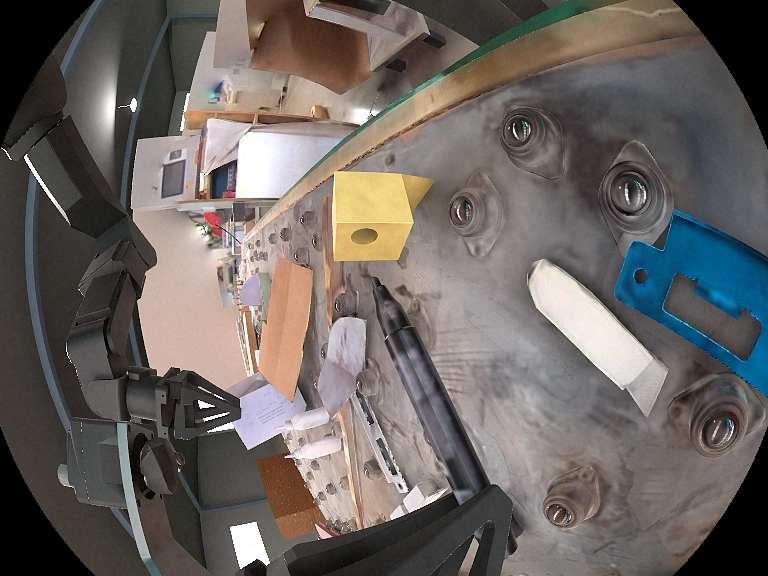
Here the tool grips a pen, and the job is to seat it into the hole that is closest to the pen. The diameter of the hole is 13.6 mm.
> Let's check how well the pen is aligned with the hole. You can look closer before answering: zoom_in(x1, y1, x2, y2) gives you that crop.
zoom_in(250, 190, 450, 390)
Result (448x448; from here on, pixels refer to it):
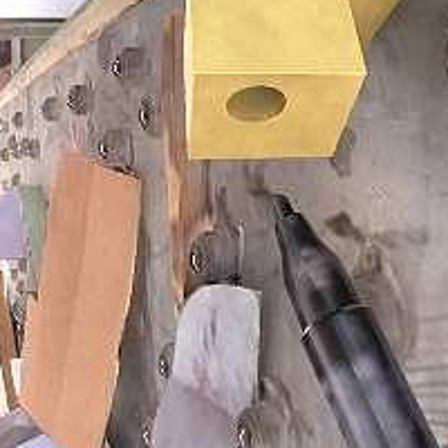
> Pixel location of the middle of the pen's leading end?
(276,195)
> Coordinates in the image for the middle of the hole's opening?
(256,104)
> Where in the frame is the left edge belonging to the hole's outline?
(226,108)
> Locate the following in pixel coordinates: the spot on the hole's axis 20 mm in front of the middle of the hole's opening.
(265,181)
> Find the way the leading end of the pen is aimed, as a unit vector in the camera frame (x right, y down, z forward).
[-0.39, -0.82, 0.42]
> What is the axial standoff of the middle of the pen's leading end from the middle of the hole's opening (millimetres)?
22.9 mm
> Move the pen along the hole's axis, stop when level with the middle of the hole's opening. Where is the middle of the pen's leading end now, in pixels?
(265,107)
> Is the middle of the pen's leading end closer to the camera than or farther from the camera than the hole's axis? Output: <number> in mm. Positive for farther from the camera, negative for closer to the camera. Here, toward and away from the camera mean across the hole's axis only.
1.4
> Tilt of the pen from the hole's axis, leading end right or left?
left
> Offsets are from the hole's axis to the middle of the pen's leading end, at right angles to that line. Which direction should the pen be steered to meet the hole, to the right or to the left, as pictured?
It should be steered to the left.
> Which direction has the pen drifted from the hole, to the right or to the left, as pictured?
It has drifted to the right.
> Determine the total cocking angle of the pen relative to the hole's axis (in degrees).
15°
